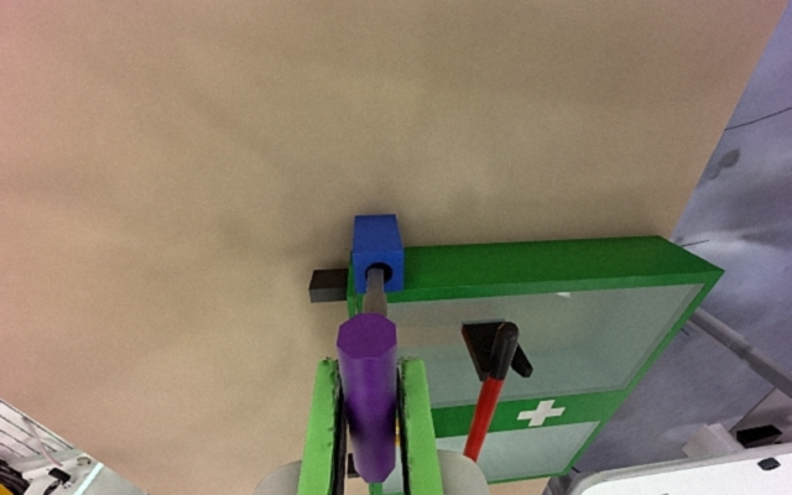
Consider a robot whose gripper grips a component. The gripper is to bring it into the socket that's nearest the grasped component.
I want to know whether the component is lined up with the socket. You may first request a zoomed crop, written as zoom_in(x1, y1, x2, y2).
zoom_in(290, 210, 420, 340)
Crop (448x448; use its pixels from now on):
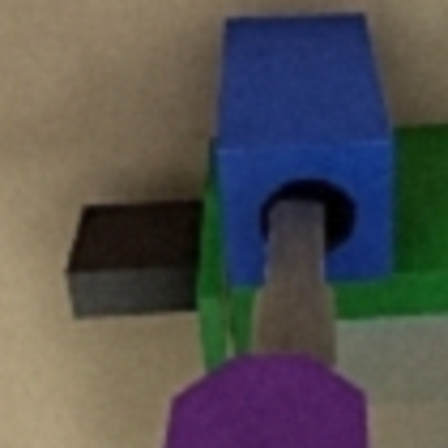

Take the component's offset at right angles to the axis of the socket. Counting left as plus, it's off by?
1.6 mm

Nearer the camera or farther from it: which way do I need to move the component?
Farther from it.

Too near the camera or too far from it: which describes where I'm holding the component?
Too near the camera.

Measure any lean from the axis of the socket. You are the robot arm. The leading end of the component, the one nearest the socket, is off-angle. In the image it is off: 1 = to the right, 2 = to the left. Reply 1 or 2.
1

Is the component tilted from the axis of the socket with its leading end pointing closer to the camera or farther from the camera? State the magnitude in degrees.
farther, 1.0°

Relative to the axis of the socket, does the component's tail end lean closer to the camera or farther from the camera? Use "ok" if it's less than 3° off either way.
ok

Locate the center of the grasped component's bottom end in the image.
[297, 213]

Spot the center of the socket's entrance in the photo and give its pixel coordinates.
[308, 218]

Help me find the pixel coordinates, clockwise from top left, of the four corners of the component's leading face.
[275, 196], [319, 195], [320, 230], [276, 231]

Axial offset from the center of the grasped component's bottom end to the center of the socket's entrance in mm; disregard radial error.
2.4 mm

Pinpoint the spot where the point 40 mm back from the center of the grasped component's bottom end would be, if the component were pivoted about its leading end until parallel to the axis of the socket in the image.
[309, 406]

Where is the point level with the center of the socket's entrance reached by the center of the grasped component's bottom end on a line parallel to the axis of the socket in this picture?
[297, 204]

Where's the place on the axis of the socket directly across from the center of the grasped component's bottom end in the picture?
[308, 227]

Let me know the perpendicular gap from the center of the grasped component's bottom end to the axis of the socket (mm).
3.4 mm
